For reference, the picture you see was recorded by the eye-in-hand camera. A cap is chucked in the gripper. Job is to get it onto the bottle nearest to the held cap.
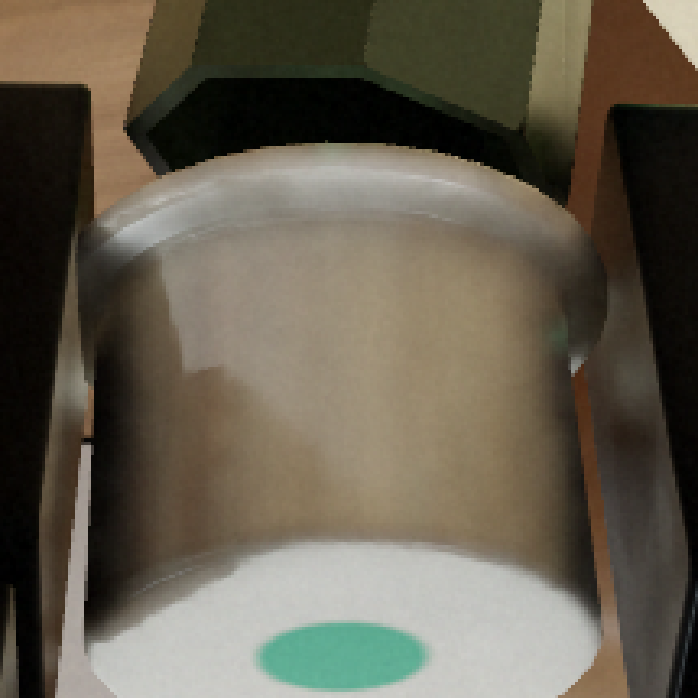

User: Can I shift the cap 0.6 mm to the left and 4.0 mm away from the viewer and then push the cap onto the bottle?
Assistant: No. That move goes the wrong way. Tilt the cap's tail end 12° to the left and 8° away from the viewer, pivoting on its leading end. Shift the cap 0.6 mm to the left and 4.0 mm toward the viewer. Then guide it straight on.
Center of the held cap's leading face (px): (327, 295)
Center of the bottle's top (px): (341, 174)
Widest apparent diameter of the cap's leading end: 553 px
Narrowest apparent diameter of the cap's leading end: 290 px
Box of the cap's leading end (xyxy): [52, 136, 604, 427]
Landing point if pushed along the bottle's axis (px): (345, 203)
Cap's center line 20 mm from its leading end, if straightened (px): (269, 605)
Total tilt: 14°
